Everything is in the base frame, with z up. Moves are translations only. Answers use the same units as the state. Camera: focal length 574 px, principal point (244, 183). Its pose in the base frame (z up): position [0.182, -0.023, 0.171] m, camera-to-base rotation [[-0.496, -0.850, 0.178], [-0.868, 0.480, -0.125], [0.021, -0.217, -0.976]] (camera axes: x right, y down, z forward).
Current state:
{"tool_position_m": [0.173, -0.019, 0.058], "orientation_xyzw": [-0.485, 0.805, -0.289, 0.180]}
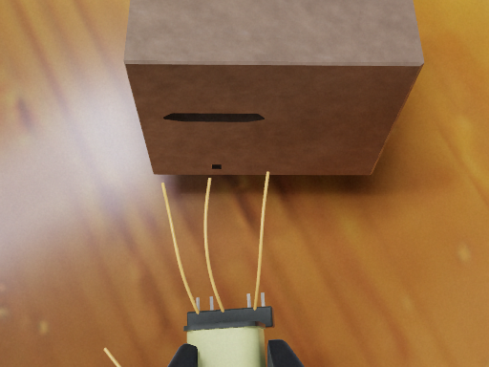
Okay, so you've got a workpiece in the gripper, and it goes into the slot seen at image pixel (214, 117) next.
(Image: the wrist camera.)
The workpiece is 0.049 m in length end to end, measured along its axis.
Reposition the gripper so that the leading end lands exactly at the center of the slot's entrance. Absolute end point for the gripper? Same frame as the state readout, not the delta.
[0.189, -0.027, 0.043]
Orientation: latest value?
[-0.485, 0.805, -0.289, 0.180]
